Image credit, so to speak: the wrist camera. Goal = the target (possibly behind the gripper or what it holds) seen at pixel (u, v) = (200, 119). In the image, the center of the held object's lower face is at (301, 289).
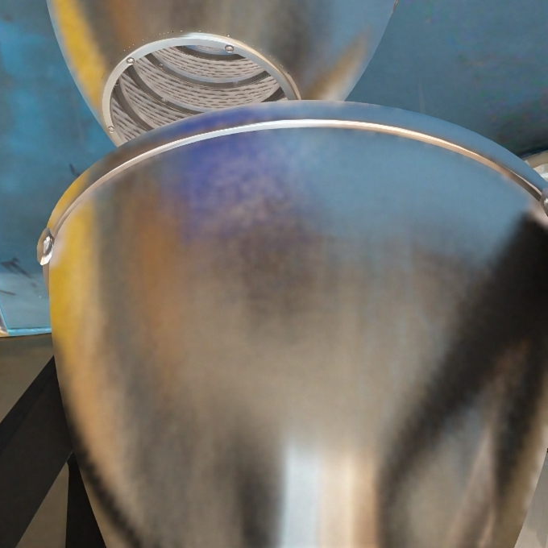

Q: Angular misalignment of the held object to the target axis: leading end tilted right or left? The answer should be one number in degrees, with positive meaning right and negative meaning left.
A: -1
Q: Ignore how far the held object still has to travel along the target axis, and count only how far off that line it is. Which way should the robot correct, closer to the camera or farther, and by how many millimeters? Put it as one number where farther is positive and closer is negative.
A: -5.2 mm
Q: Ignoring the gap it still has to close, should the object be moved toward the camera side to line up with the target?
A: Yes
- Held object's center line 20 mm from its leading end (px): (302, 425)
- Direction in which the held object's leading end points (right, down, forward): [0.05, -0.80, 0.60]
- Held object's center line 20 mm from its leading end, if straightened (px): (300, 425)
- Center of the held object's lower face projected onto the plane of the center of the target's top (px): (303, 150)
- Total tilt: 1°
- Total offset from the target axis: 17.6 mm
